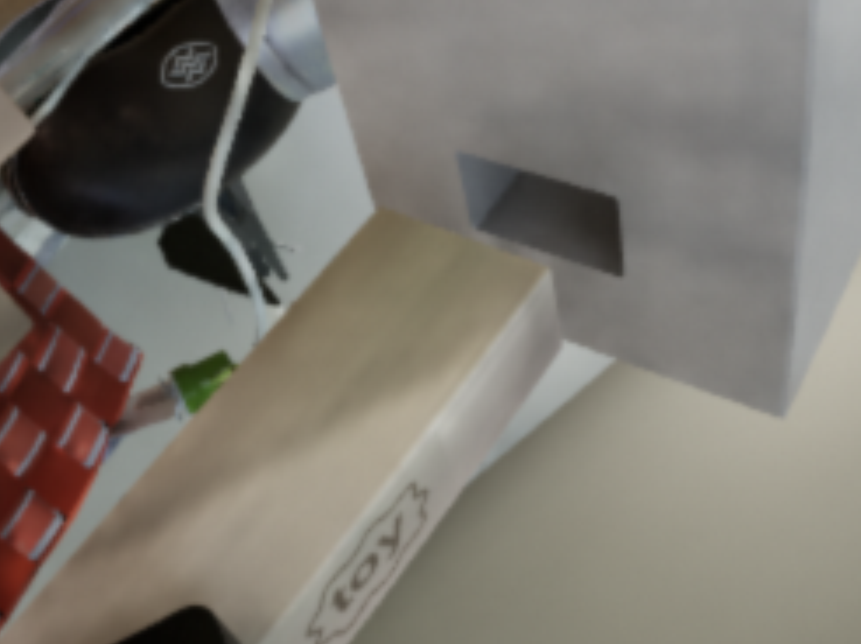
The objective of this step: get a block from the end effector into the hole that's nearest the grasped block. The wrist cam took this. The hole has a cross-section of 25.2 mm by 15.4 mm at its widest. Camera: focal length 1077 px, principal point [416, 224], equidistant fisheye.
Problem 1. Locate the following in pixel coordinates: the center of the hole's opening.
[539, 214]
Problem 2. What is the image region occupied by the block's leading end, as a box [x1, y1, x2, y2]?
[378, 203, 565, 346]
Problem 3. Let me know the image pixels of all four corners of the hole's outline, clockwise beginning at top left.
[454, 150], [618, 197], [624, 279], [472, 228]
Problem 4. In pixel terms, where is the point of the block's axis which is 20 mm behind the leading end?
[375, 396]
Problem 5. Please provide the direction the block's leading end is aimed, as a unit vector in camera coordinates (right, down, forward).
[0.56, -0.66, 0.50]
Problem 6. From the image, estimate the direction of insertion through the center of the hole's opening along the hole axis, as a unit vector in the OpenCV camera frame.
[0.55, -0.65, 0.52]
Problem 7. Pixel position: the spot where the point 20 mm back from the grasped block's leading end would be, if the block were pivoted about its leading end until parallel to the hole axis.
[377, 394]
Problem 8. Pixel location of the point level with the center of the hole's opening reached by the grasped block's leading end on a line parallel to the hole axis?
[551, 172]
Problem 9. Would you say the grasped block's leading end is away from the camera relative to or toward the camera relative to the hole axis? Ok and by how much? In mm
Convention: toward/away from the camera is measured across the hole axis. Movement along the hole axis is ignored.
toward, 9 mm
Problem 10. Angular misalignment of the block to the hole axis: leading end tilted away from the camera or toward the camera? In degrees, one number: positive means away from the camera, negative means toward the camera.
-2
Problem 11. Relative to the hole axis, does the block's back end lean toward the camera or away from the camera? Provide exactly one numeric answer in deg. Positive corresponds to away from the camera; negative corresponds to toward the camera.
2
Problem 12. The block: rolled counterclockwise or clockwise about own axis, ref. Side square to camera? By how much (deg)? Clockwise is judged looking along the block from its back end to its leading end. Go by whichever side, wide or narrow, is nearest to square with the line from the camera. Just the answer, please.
counterclockwise, 32°
